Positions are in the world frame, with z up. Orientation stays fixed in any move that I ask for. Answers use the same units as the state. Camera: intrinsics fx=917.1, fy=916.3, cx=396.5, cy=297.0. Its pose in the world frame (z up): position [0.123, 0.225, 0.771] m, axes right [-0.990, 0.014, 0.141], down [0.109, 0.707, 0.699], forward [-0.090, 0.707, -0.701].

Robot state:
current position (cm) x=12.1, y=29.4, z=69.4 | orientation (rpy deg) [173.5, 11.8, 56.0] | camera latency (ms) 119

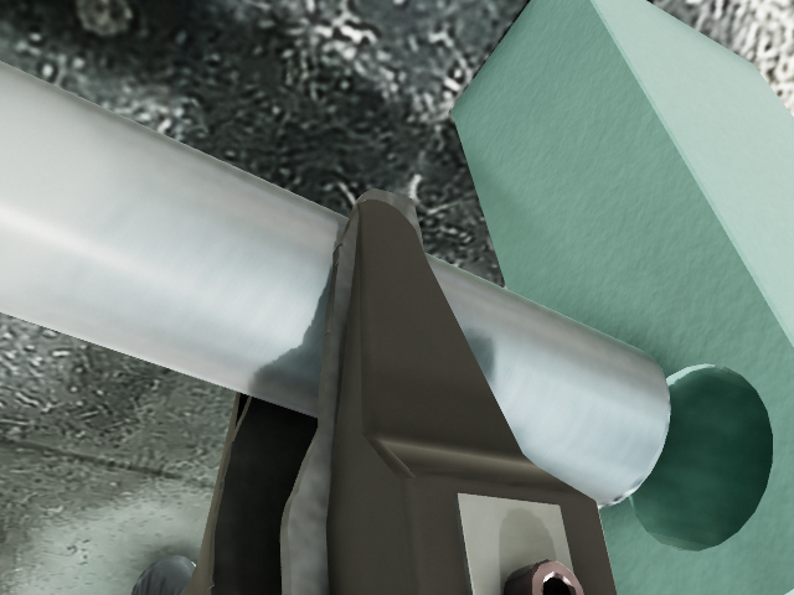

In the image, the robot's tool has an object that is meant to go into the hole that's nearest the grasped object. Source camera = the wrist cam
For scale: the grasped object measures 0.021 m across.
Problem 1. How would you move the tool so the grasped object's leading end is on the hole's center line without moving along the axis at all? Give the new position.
x=11.7, y=28.8, z=70.3
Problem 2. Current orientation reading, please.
[173.5, 11.8, 56.0]
